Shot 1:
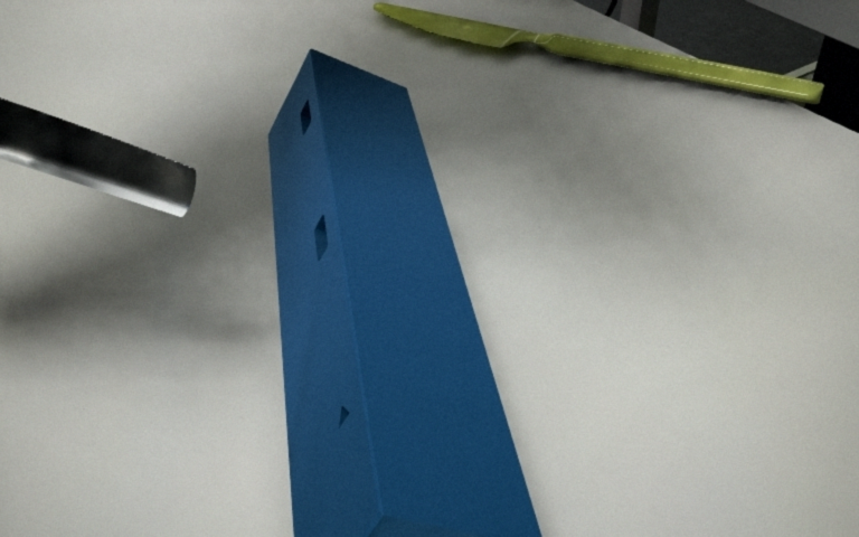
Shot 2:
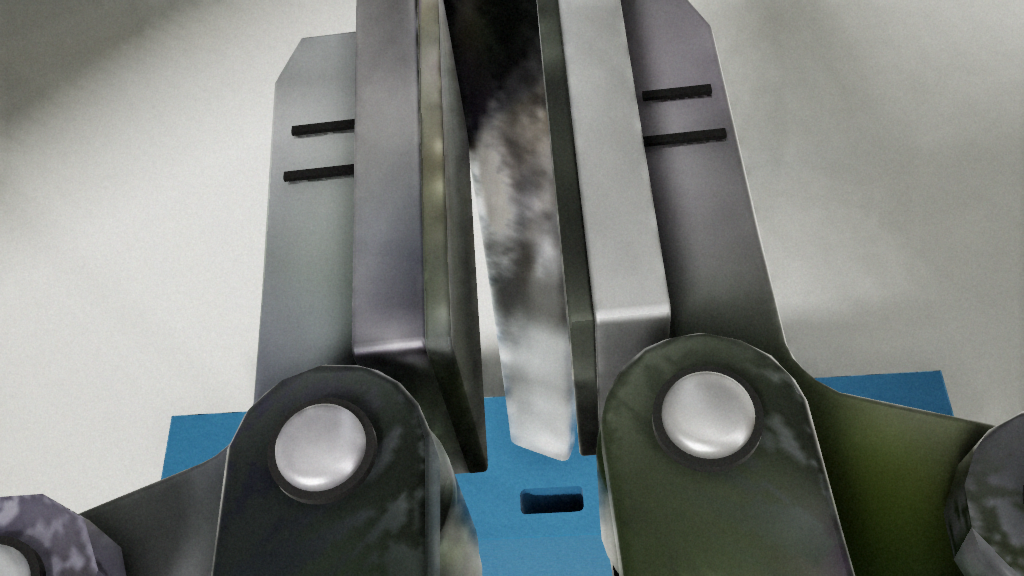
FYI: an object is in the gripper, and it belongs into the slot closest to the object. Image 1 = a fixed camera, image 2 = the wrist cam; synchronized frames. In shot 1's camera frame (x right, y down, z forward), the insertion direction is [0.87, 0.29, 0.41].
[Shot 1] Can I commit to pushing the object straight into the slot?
No. Roll the object 24° counterclockwise, as seen from its back end. Then guide it straight in.
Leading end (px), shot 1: (192, 193)
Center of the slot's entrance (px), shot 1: (320, 237)
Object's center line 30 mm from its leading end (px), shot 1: (35, 143)
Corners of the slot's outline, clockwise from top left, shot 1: (323, 212), (328, 245), (317, 263), (314, 230)
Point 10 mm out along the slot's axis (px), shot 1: (276, 223)
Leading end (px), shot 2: (542, 443)
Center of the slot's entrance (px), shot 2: (551, 499)
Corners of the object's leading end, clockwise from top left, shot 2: (518, 422), (576, 443), (567, 464), (509, 443)
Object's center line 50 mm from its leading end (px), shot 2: (524, 275)
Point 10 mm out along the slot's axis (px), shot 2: (549, 480)
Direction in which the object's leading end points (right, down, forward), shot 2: [0.07, 0.54, 0.84]
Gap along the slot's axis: 28 mm
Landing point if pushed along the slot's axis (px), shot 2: (551, 502)
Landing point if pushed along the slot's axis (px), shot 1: (321, 236)

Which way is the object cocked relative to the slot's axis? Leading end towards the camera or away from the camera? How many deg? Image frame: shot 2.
Towards, 1°

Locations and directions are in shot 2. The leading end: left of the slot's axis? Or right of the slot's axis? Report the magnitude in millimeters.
0 mm
